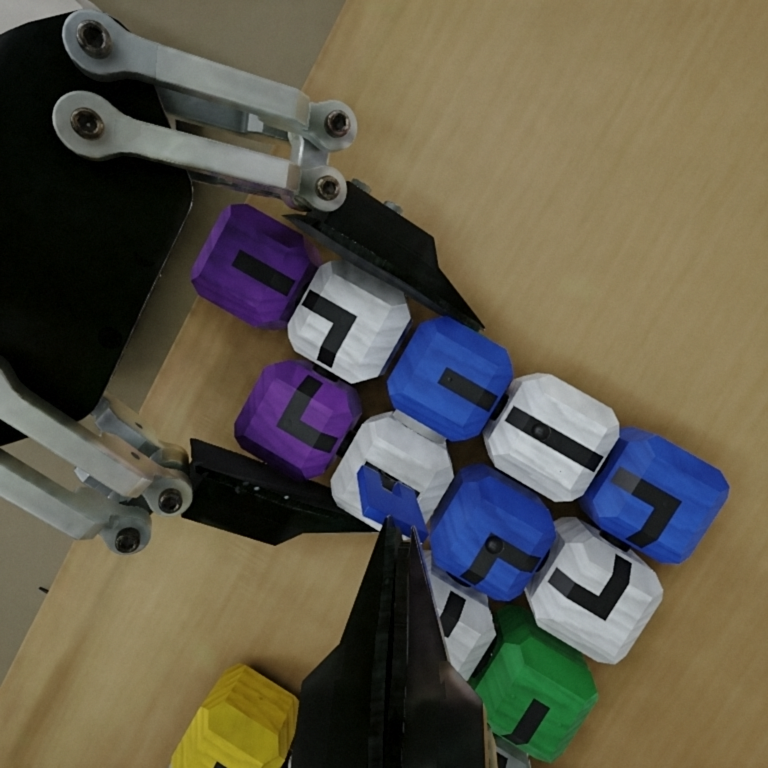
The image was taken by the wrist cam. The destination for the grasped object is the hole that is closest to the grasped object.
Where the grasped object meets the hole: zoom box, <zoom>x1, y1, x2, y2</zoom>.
<zoom>330, 420, 450, 540</zoom>
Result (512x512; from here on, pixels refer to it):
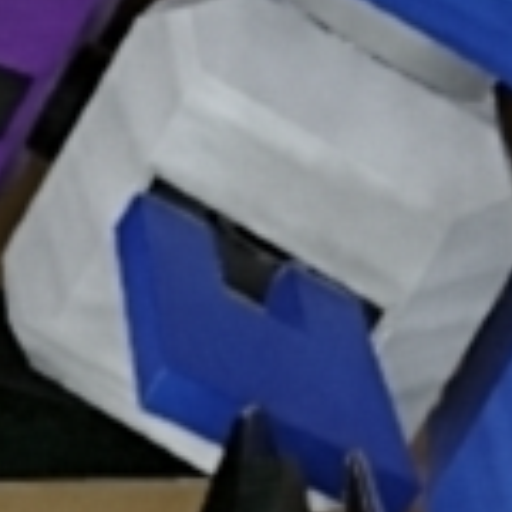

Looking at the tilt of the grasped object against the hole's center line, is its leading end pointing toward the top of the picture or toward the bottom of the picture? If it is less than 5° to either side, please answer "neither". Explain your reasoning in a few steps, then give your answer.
Leading end at (232, 244)
20 mm back along its center line: (276, 426)
If it were straight, that would be at (195, 328)
The difference has a component of 101.5 px toward the bottom of the picture
At about 18.96 px/mm, that's 101.5 / 18.96 = 5.4 mm
Its tail end leans asin(5.4 / 20) = 16° that way, so its leading end points toward the top of the picture
Answer: Up

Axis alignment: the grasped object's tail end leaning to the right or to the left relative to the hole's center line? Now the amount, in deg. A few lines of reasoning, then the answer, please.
Leading end at (232, 244)
20 mm back along its center line: (276, 426)
If it were straight, that would be at (195, 328)
The difference has a component of 78.9 px to the right
At about 19.09 px/mm, that's 78.9 / 19.09 = 4.1 mm
Its tail end leans asin(4.1 / 20) = 12° that way, so its leading end points to the left
Answer: 12° right

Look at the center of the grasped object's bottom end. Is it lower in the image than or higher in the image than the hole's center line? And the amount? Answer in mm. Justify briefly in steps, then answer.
Leading end at (232, 244), hole at (254, 268)
Gap along the axis ≈ 4.6 mm
Pushed straight in, it lands at (239, 228)
Its miss has a component of 39.3 px toward the top of the picture
Scale that way ≈ 15.78 px/mm
Offset = 39.3 / 15.78 = 2.5 mm
Answer: 2.5 mm higher

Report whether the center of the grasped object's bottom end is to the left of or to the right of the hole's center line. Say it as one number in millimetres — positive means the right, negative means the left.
-1.0

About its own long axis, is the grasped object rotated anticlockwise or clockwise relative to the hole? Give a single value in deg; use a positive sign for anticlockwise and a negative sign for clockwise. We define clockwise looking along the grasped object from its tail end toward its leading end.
-1

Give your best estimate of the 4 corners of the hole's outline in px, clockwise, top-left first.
(154, 174), (386, 310), (355, 363), (124, 226)

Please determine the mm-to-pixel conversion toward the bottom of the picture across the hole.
15.8

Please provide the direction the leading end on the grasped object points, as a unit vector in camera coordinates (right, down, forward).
[-0.12, -0.31, 0.94]
